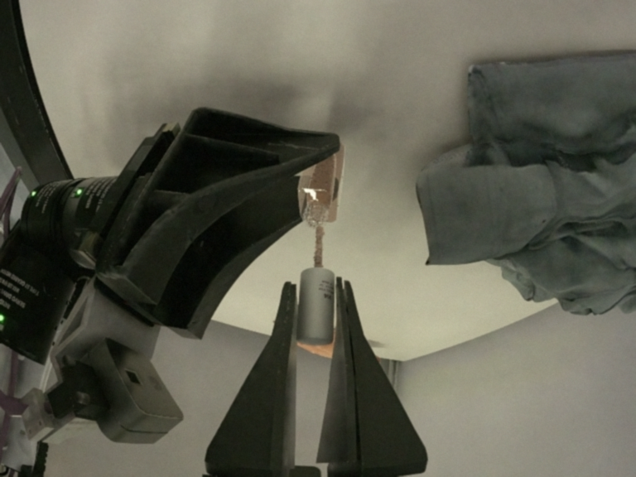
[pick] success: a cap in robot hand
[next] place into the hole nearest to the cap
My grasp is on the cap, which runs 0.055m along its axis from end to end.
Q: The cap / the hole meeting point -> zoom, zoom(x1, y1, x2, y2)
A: zoom(270, 200, 370, 300)
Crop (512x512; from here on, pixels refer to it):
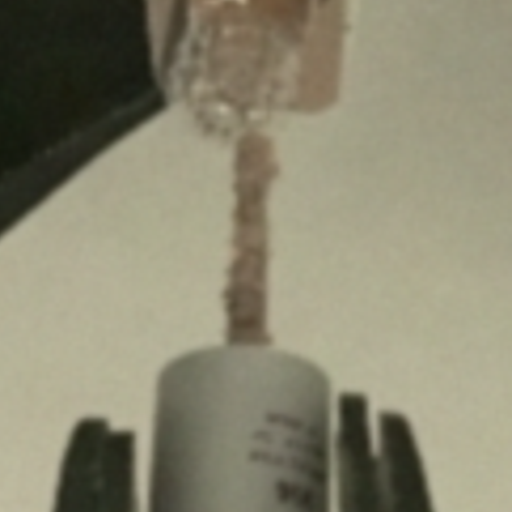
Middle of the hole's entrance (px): [225, 118]
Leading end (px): [256, 136]
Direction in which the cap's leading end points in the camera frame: [0.04, -0.84, 0.55]
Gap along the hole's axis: 1.3 mm
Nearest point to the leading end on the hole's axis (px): [223, 129]
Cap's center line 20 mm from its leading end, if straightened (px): [223, 326]
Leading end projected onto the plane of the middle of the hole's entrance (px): [258, 124]

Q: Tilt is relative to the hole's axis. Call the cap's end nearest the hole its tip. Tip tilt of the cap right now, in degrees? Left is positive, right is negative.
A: +6°

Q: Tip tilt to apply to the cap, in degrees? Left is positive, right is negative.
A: -6°
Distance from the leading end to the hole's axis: 3.1 mm
